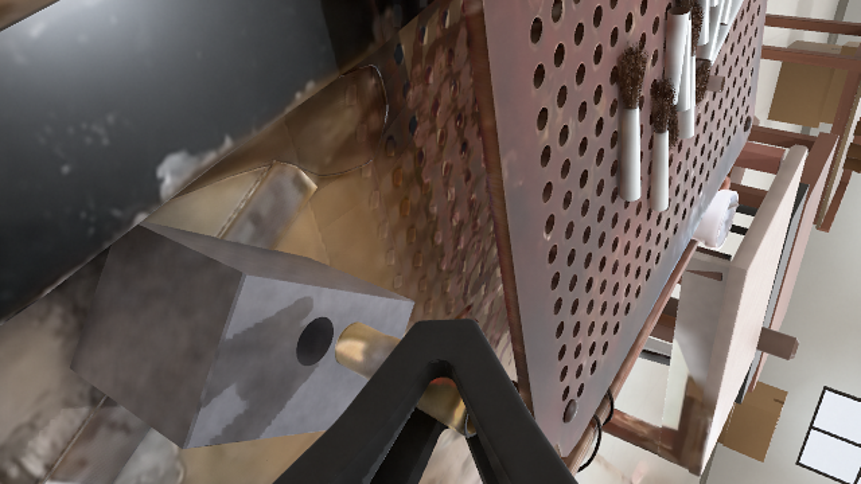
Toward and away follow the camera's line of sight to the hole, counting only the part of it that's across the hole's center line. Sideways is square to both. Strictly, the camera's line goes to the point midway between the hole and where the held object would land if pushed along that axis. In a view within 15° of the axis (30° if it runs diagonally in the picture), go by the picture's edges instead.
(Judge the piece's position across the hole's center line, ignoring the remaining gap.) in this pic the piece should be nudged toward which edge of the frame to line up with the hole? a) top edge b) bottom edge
b

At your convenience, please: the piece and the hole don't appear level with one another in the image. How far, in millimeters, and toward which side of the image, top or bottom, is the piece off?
Toward the top, 3.3 mm

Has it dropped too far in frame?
No

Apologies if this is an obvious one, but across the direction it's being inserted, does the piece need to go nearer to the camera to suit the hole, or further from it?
nearer
